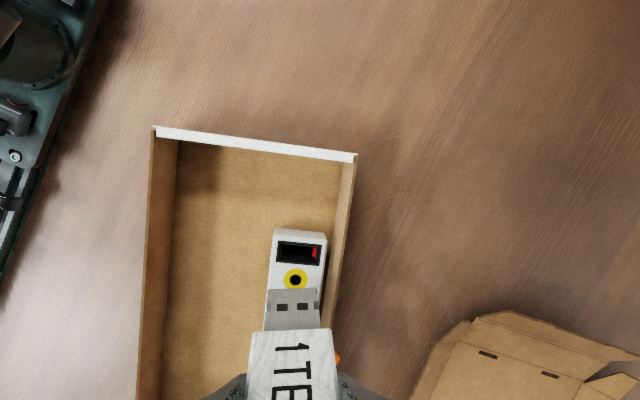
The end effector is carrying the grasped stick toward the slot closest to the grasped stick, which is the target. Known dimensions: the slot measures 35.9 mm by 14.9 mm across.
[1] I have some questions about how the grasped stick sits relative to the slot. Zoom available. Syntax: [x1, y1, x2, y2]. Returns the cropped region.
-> [140, 130, 410, 400]
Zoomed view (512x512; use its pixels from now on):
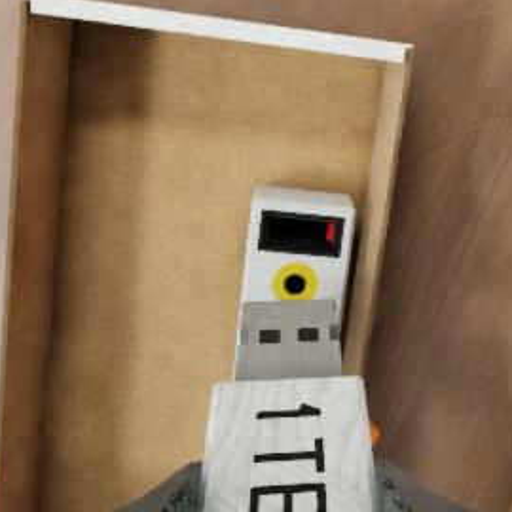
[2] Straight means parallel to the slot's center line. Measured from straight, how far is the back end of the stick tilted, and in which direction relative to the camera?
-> 20°, away from the camera
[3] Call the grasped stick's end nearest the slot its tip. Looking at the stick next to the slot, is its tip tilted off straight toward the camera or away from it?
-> Its tip is tilted off toward the camera.
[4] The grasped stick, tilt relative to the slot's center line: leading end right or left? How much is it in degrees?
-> 0°
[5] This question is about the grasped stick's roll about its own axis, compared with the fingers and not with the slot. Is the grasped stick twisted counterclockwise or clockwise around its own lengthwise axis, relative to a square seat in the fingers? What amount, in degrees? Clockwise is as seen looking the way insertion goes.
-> 0°
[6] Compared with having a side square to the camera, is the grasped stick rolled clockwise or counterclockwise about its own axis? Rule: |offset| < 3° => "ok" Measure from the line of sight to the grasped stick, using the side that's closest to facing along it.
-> ok
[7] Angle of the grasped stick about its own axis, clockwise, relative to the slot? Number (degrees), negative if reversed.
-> -8
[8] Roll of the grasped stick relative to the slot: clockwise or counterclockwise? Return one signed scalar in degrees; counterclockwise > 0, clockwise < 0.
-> 8
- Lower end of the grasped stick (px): [289, 310]
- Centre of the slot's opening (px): [301, 234]
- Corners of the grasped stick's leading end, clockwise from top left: [242, 300], [335, 296], [334, 321], [244, 325]
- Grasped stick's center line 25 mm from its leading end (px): [289, 365]
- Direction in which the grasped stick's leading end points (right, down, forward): [-0.07, -0.48, 0.87]
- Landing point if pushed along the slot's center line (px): [289, 232]
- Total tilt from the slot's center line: 20°
